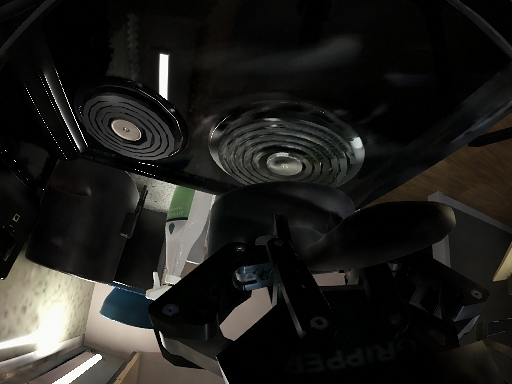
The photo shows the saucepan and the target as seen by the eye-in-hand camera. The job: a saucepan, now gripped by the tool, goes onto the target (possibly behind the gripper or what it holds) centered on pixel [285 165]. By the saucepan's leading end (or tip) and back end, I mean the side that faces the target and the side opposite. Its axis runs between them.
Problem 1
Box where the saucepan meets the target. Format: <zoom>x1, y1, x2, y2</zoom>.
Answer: <zoom>160, 60, 420, 320</zoom>
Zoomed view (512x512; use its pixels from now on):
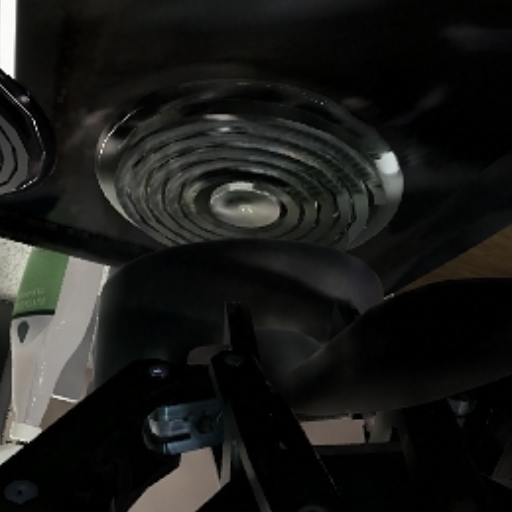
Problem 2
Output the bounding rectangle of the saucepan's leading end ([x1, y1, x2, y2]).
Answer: [113, 235, 367, 320]
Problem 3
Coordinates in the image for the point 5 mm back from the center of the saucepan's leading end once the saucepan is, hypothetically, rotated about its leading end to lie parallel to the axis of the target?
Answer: [240, 294]
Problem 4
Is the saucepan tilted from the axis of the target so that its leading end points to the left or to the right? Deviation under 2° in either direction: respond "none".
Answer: Left
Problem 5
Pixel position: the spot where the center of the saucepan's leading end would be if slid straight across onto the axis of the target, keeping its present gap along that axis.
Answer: [237, 277]
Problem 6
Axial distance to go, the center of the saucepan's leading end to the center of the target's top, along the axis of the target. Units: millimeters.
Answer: 52.2 mm
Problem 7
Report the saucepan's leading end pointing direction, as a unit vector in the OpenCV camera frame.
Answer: [0.01, -0.93, 0.37]
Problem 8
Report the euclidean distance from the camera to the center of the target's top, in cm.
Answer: 35.6 cm
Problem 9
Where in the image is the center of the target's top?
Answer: [246, 208]
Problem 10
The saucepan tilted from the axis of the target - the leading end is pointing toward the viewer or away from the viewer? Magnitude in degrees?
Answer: 4° toward
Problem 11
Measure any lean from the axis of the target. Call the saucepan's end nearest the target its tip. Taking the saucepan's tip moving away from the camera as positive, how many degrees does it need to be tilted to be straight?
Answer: 4°
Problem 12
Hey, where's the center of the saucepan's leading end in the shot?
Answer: [241, 287]
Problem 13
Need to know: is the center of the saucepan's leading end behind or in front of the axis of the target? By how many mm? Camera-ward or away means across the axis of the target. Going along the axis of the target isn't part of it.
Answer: Hard to tell from this view: probably between 14.0 mm behind and 25.0 mm behind. I'd look again from closer, or from another side.
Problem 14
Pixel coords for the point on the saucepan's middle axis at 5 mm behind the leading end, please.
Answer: [241, 294]
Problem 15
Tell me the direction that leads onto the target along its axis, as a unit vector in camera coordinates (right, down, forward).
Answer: [0.15, -0.89, 0.43]
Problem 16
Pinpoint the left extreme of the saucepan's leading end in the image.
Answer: [115, 288]
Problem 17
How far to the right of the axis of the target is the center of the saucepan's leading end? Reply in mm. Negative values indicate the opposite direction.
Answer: 3.0
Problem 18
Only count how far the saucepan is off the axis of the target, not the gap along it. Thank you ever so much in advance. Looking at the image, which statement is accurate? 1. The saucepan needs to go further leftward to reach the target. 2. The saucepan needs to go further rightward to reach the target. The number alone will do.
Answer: 1
